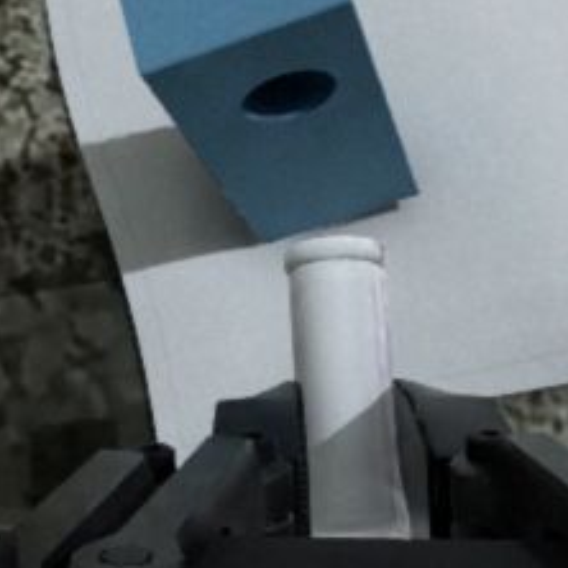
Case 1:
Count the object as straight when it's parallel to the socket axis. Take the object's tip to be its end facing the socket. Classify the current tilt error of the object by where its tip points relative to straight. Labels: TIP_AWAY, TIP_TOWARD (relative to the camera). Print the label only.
TIP_TOWARD
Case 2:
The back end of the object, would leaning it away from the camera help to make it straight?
No
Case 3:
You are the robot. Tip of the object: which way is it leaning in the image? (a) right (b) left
a
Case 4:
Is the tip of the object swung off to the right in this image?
Yes.
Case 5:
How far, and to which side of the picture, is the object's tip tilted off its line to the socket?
13° to the right
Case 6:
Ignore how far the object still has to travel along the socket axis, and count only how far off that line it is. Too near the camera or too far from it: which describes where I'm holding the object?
Too near the camera.
